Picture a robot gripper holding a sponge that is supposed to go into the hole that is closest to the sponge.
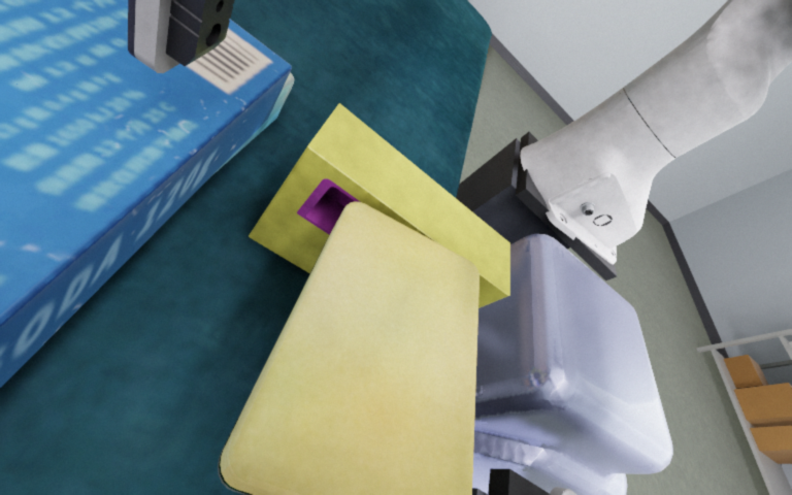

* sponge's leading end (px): [406, 246]
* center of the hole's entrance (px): [379, 243]
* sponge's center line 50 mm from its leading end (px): [384, 332]
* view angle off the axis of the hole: 49°
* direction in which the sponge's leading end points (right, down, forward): [0.20, -0.69, 0.70]
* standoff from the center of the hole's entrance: 2.3 mm
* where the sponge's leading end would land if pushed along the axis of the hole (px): [407, 243]

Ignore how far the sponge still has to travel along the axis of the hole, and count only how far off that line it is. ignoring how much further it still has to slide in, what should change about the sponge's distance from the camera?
make it farther

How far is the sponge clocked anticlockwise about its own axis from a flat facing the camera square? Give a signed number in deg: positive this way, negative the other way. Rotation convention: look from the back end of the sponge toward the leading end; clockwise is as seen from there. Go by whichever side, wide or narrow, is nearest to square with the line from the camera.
-19

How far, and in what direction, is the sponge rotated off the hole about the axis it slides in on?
10 degrees counterclockwise

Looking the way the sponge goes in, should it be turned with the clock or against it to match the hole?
With it

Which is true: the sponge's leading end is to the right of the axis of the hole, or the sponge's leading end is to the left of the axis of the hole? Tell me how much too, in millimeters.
right, 13.8 mm

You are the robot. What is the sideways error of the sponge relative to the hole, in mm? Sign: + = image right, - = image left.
+13.8 mm

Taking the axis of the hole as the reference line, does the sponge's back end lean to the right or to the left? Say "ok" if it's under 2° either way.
ok

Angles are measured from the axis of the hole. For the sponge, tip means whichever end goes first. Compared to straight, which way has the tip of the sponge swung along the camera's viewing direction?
Away from the camera
